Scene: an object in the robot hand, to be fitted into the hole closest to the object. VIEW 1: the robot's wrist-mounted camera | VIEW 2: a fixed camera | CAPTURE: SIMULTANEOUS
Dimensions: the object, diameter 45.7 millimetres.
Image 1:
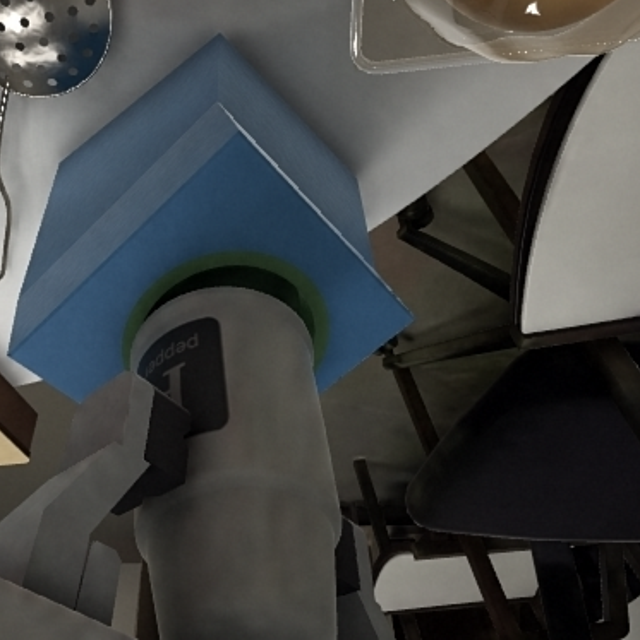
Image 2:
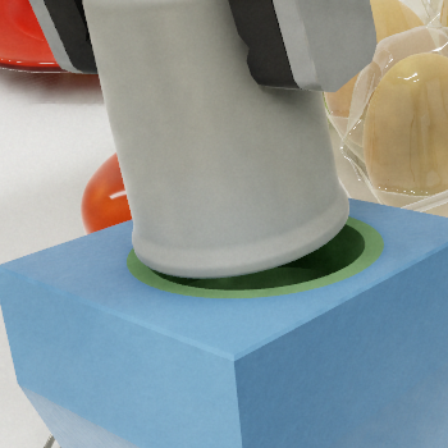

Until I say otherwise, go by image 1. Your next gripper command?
Swing the object's rear end 8° to the right and 4° nearer to the camera, pivoting on its leading end. Shift the object 0.3 cm to the right. Then push it straight in.
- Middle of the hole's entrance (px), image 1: x=227, y=345
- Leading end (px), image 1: x=221, y=359
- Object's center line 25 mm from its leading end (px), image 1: x=228, y=434
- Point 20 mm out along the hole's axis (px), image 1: x=243, y=393
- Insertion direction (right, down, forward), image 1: [-0.14, -0.50, 0.86]
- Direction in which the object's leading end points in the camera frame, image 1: [-0.02, -0.59, 0.81]
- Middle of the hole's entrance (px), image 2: x=256, y=247
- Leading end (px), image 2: x=242, y=226
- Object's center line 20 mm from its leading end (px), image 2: x=222, y=135
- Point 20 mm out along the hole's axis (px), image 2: x=248, y=155
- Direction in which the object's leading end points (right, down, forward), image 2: [0.15, 0.85, 0.51]
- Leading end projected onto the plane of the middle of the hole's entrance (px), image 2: x=244, y=249
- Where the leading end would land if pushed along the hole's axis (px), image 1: x=217, y=347
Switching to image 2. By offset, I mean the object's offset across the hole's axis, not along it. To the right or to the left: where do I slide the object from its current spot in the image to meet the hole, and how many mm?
To the right, 3 mm
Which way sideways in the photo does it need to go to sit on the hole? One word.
right
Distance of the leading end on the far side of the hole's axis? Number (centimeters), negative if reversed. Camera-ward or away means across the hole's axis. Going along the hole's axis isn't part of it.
-0.1
